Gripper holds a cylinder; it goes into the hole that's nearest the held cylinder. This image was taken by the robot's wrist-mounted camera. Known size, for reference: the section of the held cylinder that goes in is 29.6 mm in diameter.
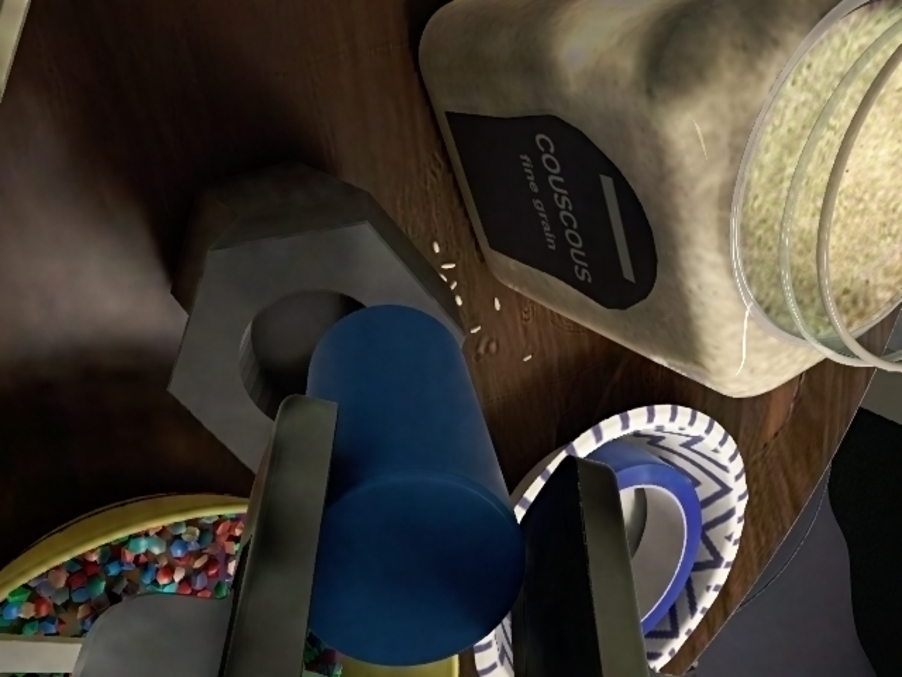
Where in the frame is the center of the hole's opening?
(317, 363)
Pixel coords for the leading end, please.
(387, 376)
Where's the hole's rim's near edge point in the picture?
(322, 289)
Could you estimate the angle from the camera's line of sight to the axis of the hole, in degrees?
20
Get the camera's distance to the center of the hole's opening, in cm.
19.0 cm
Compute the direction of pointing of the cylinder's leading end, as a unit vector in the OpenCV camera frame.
[-0.11, -0.37, 0.92]
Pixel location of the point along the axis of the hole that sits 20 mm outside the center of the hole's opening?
(310, 397)
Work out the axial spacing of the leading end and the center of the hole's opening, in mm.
30
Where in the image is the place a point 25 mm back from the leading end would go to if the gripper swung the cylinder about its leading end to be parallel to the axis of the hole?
(389, 432)
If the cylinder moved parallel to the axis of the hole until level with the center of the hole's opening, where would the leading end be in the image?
(386, 329)
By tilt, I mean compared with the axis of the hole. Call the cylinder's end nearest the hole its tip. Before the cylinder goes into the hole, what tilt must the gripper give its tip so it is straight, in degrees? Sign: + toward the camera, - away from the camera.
-3°
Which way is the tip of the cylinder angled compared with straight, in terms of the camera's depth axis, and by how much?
Toward the camera, 3°
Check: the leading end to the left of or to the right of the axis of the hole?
right
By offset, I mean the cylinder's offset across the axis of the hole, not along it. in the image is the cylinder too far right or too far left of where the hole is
too far right
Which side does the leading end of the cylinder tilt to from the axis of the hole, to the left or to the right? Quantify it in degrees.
2 degrees left
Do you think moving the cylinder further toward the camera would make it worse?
Yes
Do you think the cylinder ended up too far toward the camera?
Yes
